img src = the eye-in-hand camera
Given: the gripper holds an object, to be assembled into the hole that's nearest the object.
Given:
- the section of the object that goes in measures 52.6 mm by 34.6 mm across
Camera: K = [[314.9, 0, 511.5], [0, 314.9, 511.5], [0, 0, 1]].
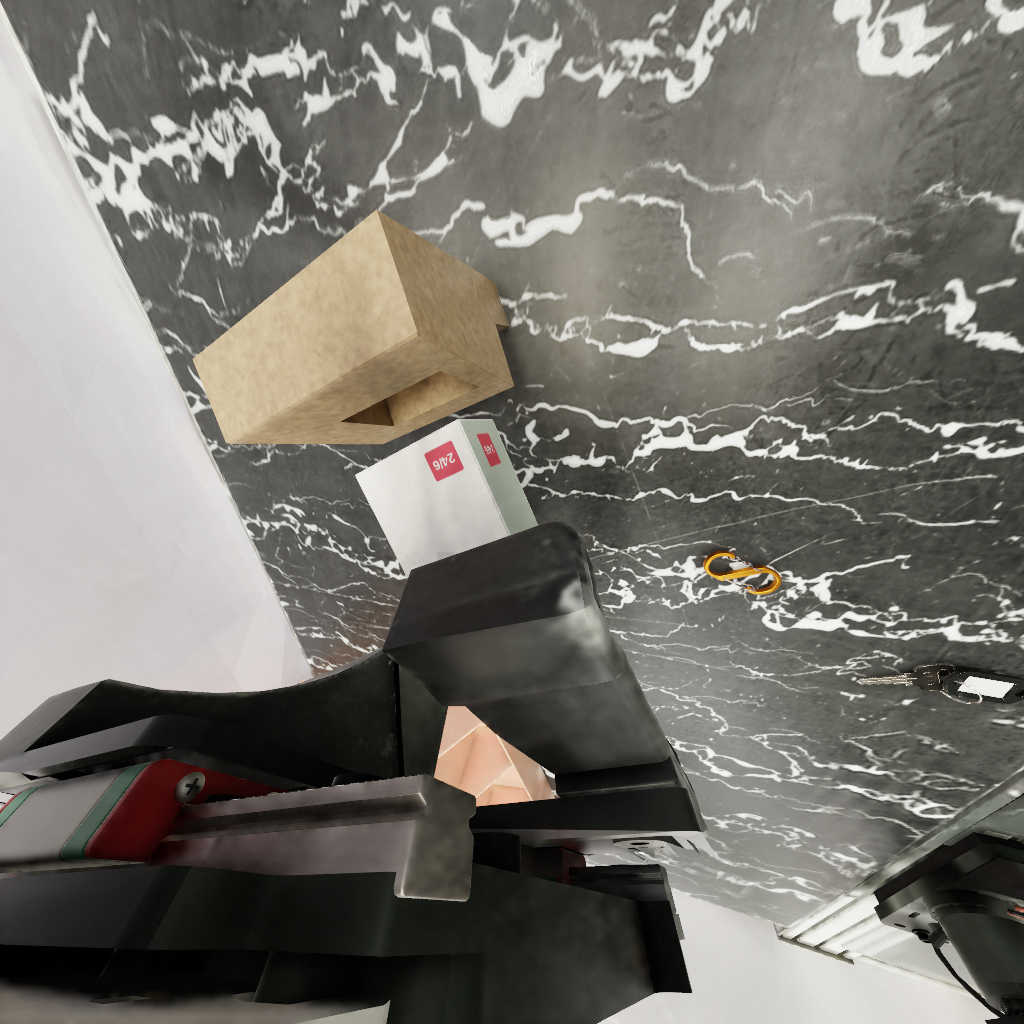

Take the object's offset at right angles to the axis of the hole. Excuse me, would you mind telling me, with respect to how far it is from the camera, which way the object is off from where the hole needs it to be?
Too near the camera
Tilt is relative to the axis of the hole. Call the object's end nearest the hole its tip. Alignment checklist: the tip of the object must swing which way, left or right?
right
